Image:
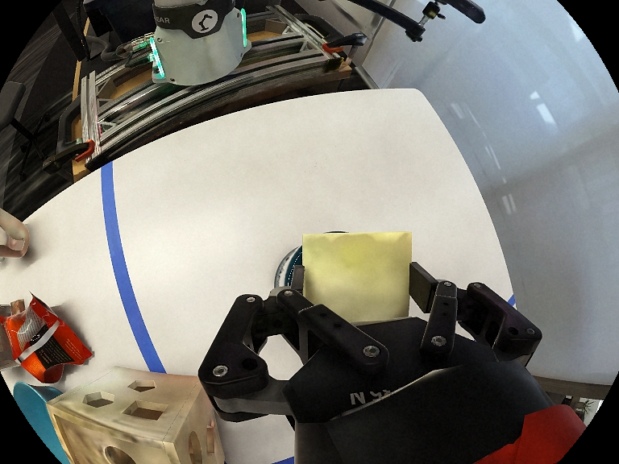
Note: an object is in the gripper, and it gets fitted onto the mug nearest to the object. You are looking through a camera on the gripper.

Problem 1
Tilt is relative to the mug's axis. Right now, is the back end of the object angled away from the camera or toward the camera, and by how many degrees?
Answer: Toward the camera, 13 degrees

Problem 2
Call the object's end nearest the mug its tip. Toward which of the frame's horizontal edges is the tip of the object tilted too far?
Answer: Toward the top edge

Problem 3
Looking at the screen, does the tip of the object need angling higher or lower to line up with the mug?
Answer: Lower

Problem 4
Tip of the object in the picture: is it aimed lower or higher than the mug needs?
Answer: higher
